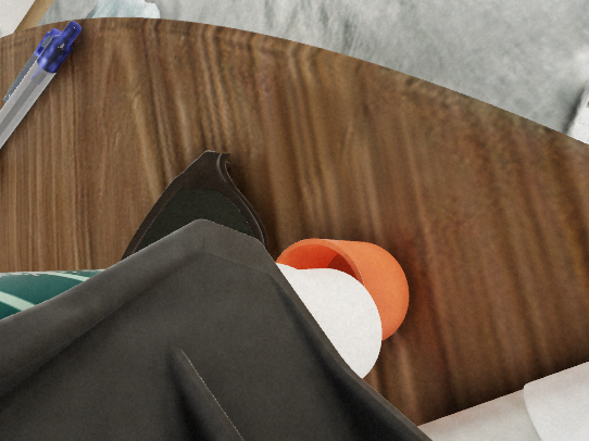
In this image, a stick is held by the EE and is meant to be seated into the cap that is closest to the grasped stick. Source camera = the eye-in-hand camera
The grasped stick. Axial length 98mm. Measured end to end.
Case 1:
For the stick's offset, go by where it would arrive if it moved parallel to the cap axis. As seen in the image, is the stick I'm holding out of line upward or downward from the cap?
downward

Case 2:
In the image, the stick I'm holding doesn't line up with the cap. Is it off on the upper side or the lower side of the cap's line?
lower

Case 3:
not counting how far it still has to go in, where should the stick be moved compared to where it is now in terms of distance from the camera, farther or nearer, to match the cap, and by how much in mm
farther, 8.1 mm

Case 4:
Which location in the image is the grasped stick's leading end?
(327, 326)

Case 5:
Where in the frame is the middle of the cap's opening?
(313, 297)

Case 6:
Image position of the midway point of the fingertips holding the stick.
(171, 297)

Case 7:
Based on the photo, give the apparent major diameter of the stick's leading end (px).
120

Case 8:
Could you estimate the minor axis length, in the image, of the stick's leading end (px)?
100

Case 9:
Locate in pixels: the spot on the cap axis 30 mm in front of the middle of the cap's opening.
(227, 306)

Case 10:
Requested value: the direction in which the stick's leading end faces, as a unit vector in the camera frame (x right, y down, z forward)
[0.60, 0.10, 0.80]

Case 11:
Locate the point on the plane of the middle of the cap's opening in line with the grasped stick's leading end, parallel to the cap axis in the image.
(349, 322)
